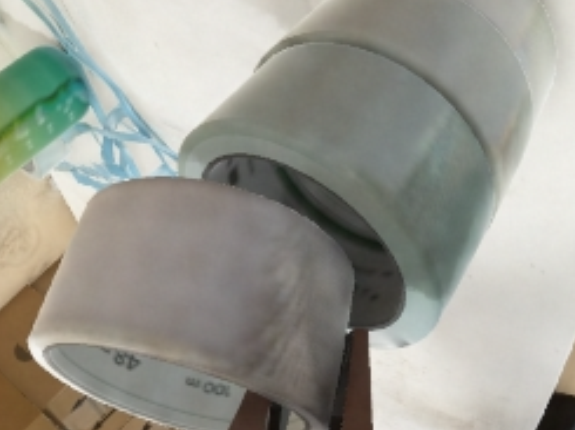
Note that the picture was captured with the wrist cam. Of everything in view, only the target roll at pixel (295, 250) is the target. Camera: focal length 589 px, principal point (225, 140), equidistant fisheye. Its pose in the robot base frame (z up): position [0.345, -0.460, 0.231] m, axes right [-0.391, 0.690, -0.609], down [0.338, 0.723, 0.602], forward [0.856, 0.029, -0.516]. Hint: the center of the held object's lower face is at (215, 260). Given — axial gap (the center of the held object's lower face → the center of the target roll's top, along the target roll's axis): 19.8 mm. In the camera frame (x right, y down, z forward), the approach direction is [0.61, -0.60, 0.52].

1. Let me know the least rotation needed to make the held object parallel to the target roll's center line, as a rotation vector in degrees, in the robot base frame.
[21, 11, 0]

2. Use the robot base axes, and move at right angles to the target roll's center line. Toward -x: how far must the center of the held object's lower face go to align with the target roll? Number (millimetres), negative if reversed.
7.2

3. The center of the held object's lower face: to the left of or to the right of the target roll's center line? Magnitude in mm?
Left, 18.1 mm

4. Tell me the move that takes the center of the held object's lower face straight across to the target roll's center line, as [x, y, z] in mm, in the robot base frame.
[-7.2, 16.9, 0.0]

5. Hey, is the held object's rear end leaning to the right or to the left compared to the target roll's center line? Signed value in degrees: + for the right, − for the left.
22.8

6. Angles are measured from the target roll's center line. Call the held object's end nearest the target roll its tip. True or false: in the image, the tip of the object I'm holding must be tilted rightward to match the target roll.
True

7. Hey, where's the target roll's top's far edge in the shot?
(253, 292)

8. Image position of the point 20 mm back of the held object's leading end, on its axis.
(199, 315)

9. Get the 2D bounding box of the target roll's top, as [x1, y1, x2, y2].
[174, 123, 440, 351]

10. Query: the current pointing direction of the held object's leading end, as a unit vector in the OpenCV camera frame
[0.24, -0.75, 0.62]

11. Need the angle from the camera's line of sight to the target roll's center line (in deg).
62.3°

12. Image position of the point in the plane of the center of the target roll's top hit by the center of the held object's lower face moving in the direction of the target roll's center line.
(251, 219)

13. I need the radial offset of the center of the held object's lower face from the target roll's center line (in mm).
18.4 mm
